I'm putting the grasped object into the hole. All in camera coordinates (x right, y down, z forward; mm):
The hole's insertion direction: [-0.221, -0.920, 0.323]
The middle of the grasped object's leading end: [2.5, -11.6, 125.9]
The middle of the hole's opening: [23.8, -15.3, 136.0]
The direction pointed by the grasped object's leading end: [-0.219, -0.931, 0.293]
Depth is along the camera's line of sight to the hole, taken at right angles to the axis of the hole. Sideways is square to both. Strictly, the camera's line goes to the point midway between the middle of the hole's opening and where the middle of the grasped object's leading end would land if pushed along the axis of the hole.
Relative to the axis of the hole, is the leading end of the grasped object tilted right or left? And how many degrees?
1 degree right
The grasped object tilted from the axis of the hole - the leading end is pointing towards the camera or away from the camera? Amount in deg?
2 degrees towards
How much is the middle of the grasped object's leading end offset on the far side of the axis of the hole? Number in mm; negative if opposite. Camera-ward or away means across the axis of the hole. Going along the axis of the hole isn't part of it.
-13
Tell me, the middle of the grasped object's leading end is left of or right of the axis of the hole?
left
